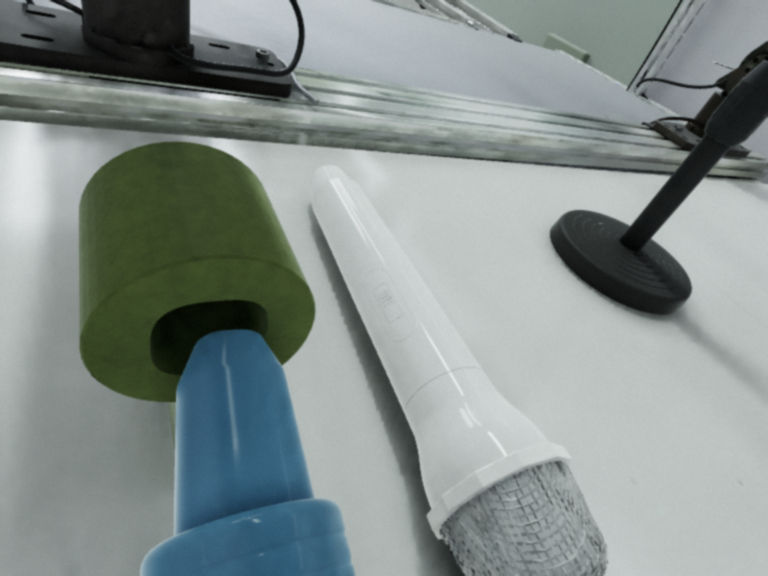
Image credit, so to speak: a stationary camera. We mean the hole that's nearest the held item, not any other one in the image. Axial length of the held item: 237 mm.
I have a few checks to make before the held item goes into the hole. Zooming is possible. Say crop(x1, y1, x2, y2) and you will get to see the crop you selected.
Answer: crop(0, 106, 470, 576)
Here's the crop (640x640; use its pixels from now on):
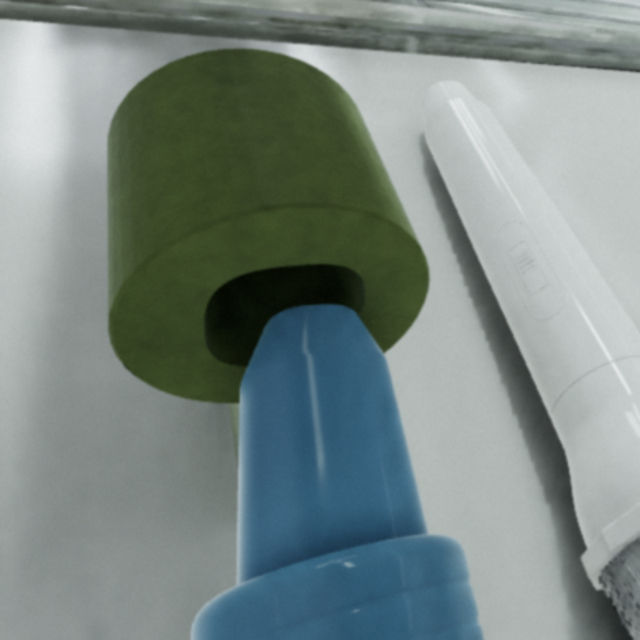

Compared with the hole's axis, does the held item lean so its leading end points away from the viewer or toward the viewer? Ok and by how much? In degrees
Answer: toward, 8°

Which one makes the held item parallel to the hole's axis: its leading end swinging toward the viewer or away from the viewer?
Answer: away

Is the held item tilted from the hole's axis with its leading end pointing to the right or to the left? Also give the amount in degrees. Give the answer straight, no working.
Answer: right, 7°

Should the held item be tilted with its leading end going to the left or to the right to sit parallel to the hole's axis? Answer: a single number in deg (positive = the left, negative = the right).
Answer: 7

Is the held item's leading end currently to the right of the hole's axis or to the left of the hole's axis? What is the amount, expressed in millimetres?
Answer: right, 2.6 mm

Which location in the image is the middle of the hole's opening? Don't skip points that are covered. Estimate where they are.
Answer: [288, 317]

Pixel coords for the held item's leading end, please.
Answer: [310, 330]

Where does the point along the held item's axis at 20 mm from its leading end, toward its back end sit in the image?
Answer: [323, 455]

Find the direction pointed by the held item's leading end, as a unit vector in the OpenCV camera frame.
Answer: [-0.28, -0.81, 0.52]

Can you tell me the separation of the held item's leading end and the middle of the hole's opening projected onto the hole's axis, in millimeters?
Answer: 3.3 mm

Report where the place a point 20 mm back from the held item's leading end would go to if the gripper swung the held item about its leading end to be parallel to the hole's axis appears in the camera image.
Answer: [340, 442]

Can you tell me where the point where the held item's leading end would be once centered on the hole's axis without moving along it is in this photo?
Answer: [292, 333]

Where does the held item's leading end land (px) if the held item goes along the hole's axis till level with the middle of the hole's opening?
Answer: [306, 314]
